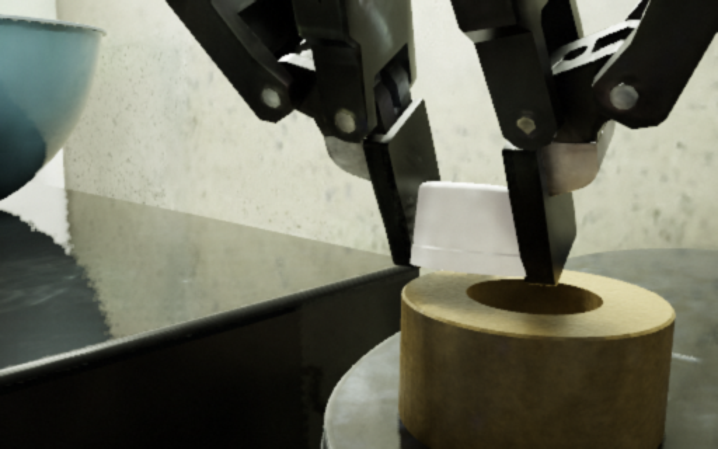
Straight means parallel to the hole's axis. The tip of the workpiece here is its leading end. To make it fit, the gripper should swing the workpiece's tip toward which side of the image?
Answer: Right
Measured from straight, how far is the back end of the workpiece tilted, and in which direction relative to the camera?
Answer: 10°, away from the camera
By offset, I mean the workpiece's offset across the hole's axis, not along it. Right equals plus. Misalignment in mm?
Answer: -14.8 mm
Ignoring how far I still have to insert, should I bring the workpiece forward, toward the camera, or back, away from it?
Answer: I should bring it forward.
